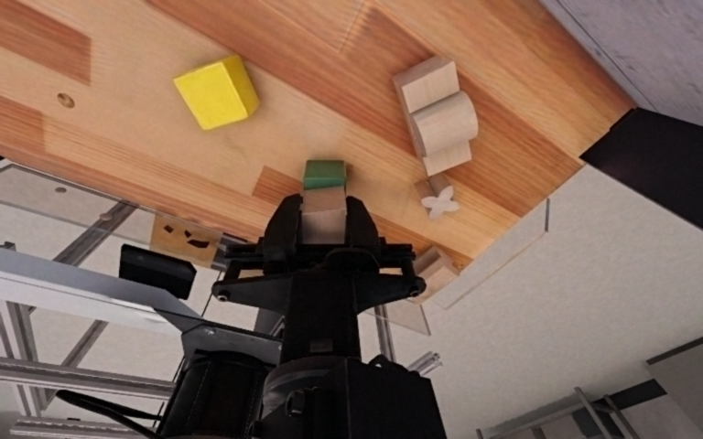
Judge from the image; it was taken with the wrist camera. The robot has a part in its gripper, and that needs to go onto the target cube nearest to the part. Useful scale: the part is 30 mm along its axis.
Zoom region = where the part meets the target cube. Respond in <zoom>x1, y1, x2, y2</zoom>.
<zoom>270, 160, 370, 260</zoom>
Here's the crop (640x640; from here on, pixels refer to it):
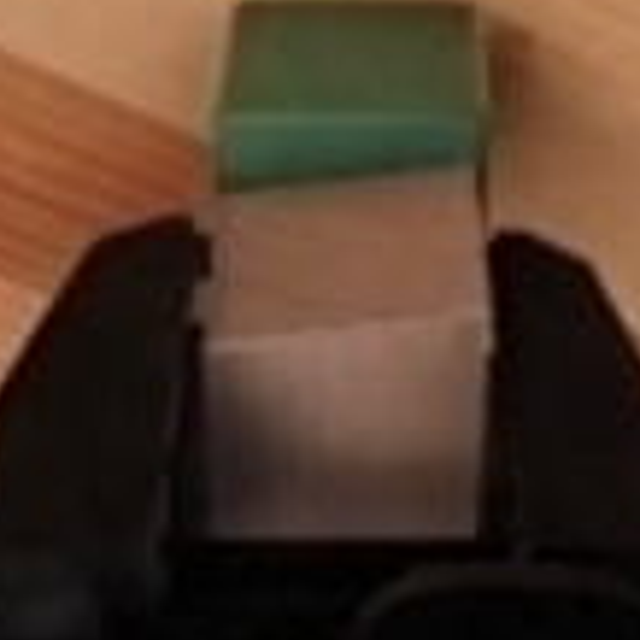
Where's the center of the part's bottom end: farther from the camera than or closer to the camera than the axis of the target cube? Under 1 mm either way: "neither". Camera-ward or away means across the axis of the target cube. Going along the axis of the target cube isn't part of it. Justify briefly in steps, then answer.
Leading end at [352, 295], target cube at [353, 233]
Gap along the axis ≈ 2.8 mm
Pushed straight on, it lands at [352, 280]
Its miss has a component of 47.6 px farther from the camera
Scale that way ≈ 7.69 px/mm
Offset = 47.6 / 7.69 = 6.2 mm
=> farther
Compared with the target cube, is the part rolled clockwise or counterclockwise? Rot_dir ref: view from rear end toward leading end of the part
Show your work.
Across its leading end, its midline runs from [216, 310] to [487, 279]
Matched to the target cube, that would run from [214, 296] to [488, 293]
So it's rolled about 7° counterclockwise
=> counterclockwise
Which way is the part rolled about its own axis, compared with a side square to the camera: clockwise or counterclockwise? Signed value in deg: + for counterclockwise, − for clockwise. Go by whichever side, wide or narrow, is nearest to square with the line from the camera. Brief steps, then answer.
Across its leading end, its midline runs from [216, 310] to [487, 279]
Square to the camera, that would run from [214, 293] to [488, 296]
So it's rolled about 9° counterclockwise
=> 9
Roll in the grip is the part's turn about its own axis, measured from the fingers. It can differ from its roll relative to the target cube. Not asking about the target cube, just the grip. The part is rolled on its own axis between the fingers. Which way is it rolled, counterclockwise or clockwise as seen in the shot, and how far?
Counterclockwise, 9°
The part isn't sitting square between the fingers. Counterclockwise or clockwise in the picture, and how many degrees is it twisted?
Counterclockwise, 9°
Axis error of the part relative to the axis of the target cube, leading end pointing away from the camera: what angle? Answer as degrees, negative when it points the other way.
2
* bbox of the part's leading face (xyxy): [189, 160, 500, 417]
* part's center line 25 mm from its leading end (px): [351, 431]
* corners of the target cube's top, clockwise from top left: [209, 112], [489, 113], [483, 341], [228, 343]
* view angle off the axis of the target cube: 32 degrees
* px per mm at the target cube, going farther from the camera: 7.9
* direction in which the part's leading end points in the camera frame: [-0.08, -0.57, 0.82]
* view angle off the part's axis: 32 degrees
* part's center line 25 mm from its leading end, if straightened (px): [347, 440]
